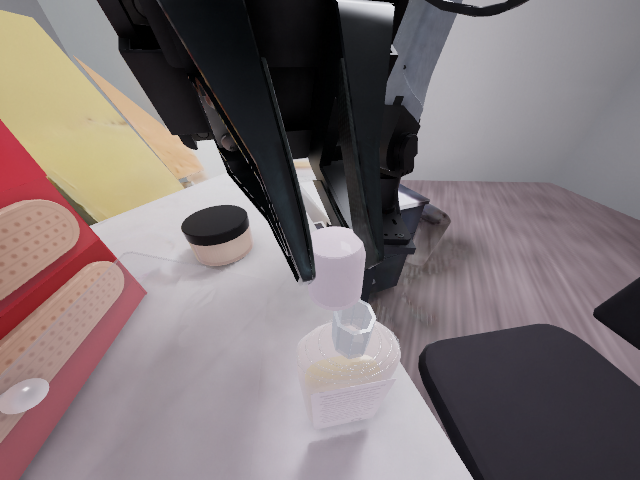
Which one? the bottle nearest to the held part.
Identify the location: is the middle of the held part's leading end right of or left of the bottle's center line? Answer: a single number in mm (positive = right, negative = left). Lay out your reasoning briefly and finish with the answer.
Lower end at (334, 288), bottle at (354, 314)
Gap along the axis ≈ 7.1 mm
Pushed straight on, it lands at (334, 299)
Its miss has a component of 22.1 px left
Scale that way ≈ 2.49 px/mm
Offset = 22.1 / 2.49 = 8.9 mm
=> -8.9
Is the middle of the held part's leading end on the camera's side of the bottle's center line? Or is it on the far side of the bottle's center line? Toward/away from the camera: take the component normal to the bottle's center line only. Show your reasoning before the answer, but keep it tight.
Lower end at (334, 288), bottle at (354, 314)
Gap along the axis ≈ 7.1 mm
Pushed straight on, it lands at (334, 299)
Its miss has a component of 11.1 px away from the camera
Scale that way ≈ 2.12 px/mm
Offset = 11.1 / 2.12 = 5.2 mm
=> far side
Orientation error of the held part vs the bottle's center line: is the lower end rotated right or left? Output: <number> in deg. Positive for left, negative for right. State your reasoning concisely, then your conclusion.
Lower end at (334, 288)
20 mm back along its center line: (334, 247)
If it were straight, that would be at (337, 250)
The difference has a component of 3.6 px left
At about 2.93 px/mm, that's 3.6 / 2.93 = 1.2 mm
Its rear end leans asin(1.2 / 20) = 3° that way, so its lower end points right
=> -3
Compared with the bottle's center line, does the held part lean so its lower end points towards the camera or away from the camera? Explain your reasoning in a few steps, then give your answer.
If it were straight, the held part would be seen about 39° from end-on
It's seen about 44° from end-on
Its rear end leans 44 - 39 = 5° away from the camera, so its lower end points towards the camera
=> towards
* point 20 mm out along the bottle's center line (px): (360, 280)
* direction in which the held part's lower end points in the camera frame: [0.05, 0.84, 0.53]
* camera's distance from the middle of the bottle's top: 8.4 cm
